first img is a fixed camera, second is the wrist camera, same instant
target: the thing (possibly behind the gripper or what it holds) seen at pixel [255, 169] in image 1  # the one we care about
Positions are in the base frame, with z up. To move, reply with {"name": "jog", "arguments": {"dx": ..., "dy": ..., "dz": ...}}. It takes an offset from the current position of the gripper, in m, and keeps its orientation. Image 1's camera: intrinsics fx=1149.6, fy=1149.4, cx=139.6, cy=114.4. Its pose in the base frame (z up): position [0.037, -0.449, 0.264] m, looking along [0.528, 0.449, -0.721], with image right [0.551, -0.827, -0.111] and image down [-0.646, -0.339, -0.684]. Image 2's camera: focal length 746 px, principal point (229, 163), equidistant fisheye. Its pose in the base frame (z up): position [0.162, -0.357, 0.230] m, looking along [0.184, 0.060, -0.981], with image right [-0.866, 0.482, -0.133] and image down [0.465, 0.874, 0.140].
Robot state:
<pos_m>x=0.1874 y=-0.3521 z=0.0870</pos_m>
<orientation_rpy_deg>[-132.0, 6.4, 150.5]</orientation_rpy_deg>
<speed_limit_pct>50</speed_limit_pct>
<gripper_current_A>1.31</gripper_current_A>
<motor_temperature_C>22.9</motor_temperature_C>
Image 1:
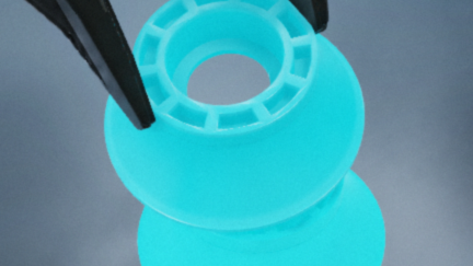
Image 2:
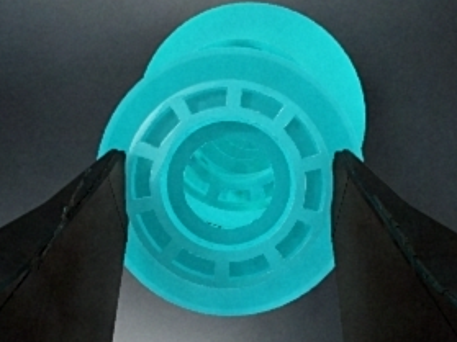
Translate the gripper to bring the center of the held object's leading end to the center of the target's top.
{"name": "jog", "arguments": {"dx": -0.0070, "dy": -0.0100, "dz": -0.0072}}
